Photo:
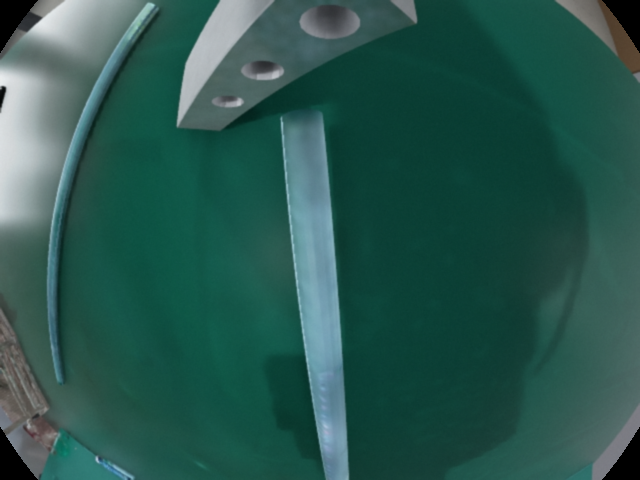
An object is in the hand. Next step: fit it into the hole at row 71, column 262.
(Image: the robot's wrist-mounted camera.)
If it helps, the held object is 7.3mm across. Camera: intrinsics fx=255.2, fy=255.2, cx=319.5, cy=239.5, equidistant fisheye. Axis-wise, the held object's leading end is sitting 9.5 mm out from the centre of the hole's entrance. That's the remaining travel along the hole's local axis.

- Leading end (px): [301, 116]
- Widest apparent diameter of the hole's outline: 43 px
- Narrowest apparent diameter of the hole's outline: 19 px
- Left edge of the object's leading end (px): [280, 117]
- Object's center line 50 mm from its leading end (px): [325, 370]
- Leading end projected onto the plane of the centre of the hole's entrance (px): [303, 70]
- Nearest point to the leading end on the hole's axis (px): [259, 116]
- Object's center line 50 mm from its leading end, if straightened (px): [300, 370]
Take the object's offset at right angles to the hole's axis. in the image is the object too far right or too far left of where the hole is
too far right
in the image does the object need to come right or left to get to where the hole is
left
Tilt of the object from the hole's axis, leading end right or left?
Left
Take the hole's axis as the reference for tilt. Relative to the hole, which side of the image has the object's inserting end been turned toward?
Left
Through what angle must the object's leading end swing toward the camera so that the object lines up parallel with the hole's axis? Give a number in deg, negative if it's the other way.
+1
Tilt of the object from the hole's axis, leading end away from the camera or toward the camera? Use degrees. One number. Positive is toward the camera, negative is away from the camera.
-1
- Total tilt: 6 deg
